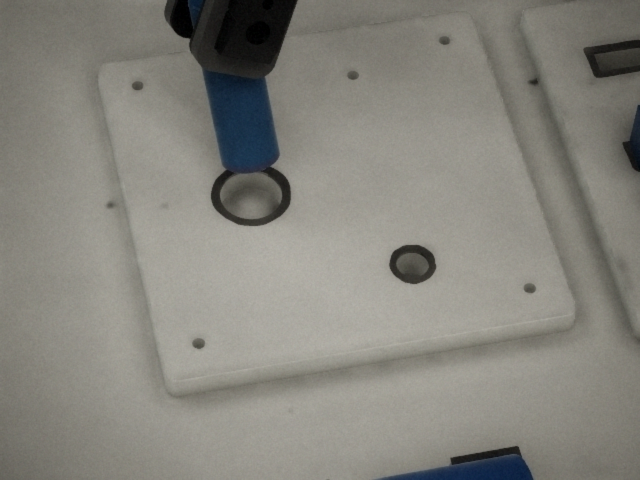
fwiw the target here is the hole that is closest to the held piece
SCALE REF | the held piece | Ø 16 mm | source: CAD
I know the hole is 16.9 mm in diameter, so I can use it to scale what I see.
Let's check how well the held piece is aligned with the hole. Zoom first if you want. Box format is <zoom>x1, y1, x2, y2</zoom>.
<zoom>150, 50, 410, 310</zoom>
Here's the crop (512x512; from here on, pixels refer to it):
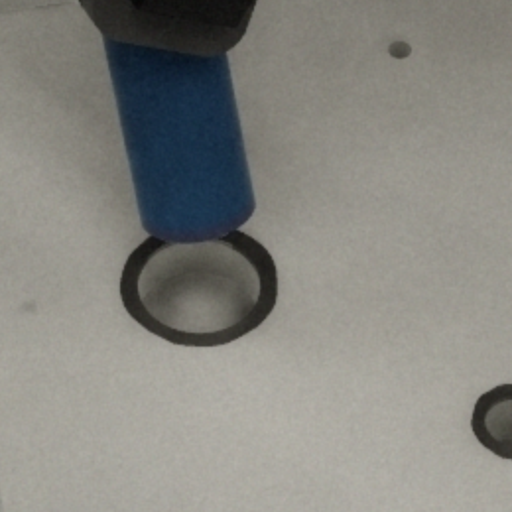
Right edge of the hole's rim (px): (260, 285)
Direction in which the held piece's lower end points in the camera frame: [0.15, 0.83, 0.54]
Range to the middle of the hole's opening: 64.1 cm
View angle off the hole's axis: 38.1°
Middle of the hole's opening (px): (199, 284)
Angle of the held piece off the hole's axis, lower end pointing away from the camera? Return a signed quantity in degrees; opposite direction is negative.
-20.0
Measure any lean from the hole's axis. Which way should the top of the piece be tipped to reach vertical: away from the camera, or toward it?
toward
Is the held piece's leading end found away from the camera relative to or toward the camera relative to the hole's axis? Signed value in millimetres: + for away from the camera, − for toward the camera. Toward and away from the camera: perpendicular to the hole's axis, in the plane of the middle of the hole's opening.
0
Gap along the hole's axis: 16 mm
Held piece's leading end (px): (198, 214)
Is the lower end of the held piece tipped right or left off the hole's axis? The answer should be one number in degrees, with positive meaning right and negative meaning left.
10.6
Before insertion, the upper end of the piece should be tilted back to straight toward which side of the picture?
Right
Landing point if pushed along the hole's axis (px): (197, 285)
